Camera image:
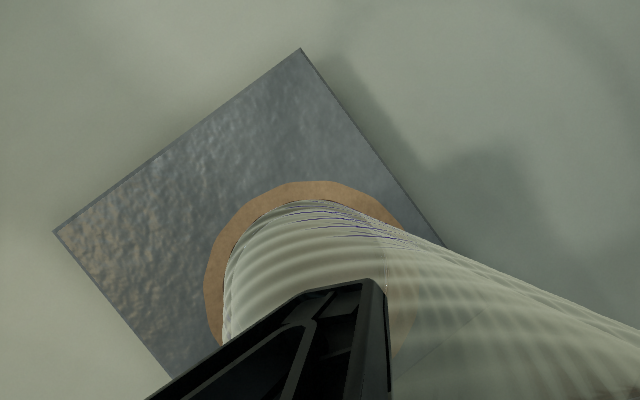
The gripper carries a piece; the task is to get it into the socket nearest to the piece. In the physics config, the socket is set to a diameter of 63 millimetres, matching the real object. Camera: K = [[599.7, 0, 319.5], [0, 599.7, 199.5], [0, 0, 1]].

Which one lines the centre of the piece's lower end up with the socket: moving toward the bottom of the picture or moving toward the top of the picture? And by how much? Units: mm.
Down, 3.8 mm
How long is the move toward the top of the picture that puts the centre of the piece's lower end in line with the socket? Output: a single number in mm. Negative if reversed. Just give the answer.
-3.8
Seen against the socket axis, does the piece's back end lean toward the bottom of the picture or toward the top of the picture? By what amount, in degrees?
Down, 9 deg
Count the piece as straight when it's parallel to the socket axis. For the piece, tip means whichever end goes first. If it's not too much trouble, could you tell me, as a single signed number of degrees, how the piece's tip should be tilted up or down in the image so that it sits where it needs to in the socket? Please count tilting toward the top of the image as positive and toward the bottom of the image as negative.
-9°
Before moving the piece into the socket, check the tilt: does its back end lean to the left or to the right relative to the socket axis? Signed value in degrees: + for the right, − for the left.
7
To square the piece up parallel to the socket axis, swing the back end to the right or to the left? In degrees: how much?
Left, 7 deg
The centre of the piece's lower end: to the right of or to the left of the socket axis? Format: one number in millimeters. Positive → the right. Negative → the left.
-2.3
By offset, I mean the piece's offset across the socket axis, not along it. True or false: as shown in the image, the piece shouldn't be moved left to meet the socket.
True
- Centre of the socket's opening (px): (313, 289)
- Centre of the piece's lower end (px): (308, 281)
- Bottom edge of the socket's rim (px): (313, 378)
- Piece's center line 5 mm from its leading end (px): (311, 286)
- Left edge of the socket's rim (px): (222, 291)
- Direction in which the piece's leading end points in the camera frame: [-0.23, -0.20, 0.95]
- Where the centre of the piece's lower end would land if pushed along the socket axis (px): (307, 278)
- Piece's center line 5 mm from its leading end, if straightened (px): (310, 283)
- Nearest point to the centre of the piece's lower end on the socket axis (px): (315, 292)
